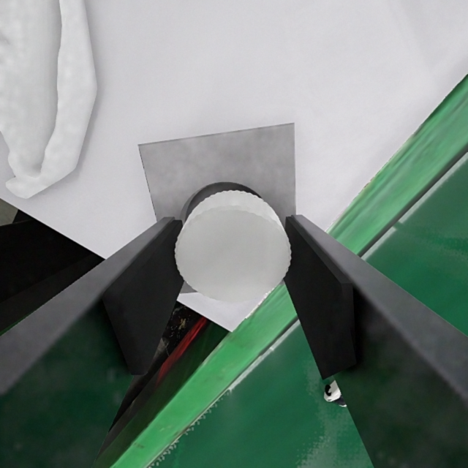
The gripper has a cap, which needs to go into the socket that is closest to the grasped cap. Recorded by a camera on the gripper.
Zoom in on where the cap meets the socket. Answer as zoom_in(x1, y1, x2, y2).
zoom_in(110, 140, 330, 360)
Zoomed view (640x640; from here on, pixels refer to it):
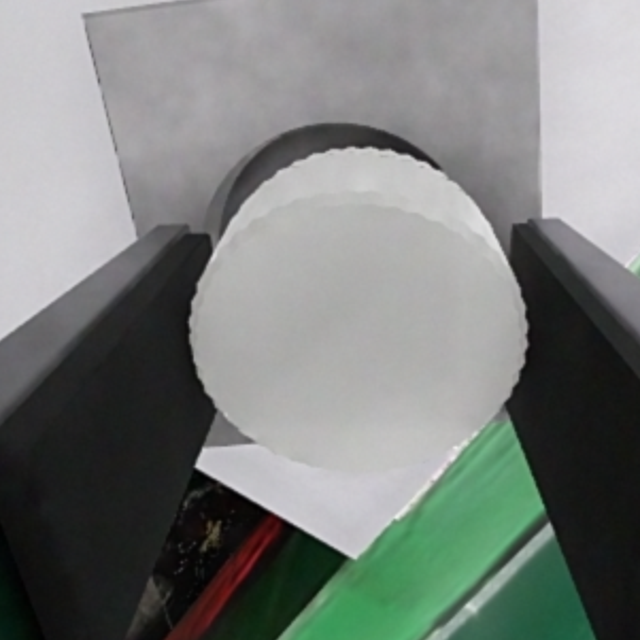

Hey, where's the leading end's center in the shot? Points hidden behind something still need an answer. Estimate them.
(360, 279)

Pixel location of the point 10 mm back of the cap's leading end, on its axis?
(358, 316)

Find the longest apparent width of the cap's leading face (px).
270

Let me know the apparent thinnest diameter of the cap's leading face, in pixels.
239

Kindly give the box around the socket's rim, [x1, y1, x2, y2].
[198, 122, 478, 391]

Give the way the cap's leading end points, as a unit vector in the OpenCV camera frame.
[0.01, -0.46, 0.89]

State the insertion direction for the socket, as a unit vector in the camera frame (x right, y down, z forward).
[0.03, -0.30, 0.95]

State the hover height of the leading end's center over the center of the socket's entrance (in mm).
5.4

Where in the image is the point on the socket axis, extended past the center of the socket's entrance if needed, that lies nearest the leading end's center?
(335, 278)

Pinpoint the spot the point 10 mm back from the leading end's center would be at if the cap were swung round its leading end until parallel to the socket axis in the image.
(357, 304)

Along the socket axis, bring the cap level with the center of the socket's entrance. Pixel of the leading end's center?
(361, 268)

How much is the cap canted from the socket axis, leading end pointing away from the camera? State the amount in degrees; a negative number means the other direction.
-9.5

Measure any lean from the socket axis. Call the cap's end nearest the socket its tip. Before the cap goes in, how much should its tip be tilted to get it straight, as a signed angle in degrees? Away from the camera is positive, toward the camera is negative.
+9.5°

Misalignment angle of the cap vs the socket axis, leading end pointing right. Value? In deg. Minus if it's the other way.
-2.4

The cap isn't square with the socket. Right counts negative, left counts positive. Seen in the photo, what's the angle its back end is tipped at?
-2.4°

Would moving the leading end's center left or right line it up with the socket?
left

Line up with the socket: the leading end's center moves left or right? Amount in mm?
3.5 mm left
